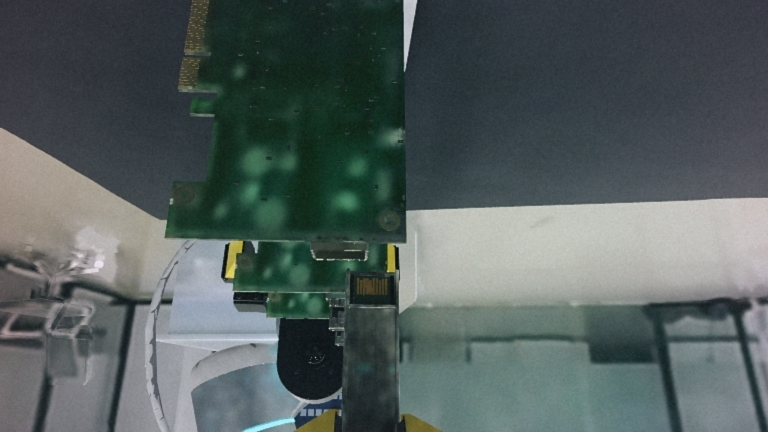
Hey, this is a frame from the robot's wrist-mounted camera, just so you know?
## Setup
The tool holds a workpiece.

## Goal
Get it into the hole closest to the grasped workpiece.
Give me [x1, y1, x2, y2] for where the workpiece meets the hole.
[200, 102, 530, 432]
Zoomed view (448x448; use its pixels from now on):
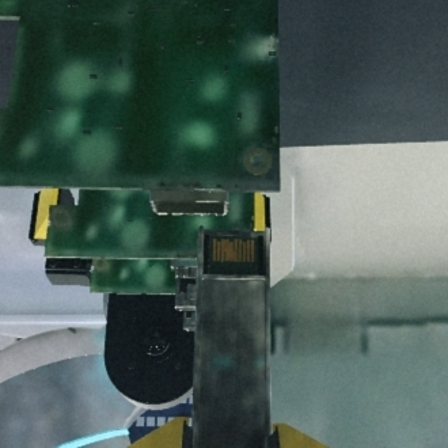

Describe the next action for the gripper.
Twist the workpiece 2° counterclockwise, as seen from its back end. Shift the workpiece 8.7 mm left and 4.4 mm away from the camera. Then push it straight in.
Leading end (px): [233, 228]
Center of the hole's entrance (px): [190, 207]
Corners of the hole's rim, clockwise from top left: [153, 200], [225, 201], [224, 214], [157, 212]
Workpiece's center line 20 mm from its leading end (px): [231, 334]
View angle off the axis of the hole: 75°
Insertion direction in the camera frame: [0.00, -0.94, 0.33]
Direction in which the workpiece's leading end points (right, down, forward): [0.00, -0.94, 0.34]
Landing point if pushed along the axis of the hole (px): [233, 202]
